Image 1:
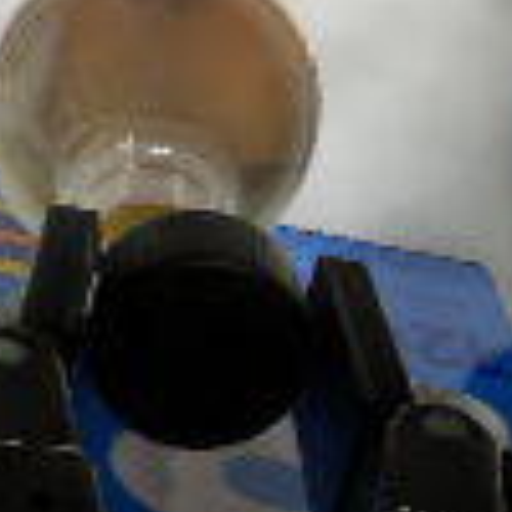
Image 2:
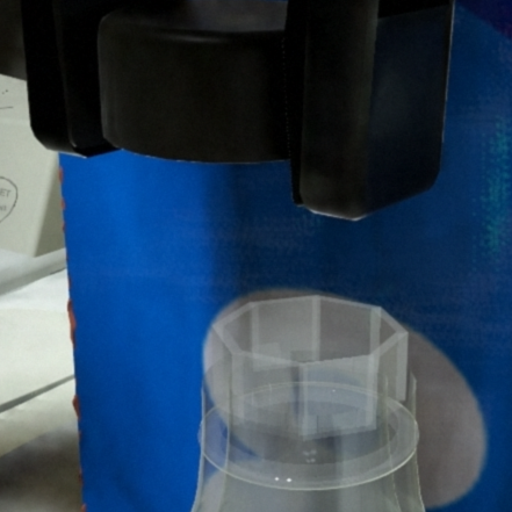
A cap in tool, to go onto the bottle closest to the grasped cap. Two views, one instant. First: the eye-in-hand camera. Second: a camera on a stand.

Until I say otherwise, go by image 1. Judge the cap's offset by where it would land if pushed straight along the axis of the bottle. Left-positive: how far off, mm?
-7 mm

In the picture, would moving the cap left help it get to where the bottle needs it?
Yes

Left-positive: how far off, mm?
-7 mm

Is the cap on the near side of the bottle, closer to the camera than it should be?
Yes
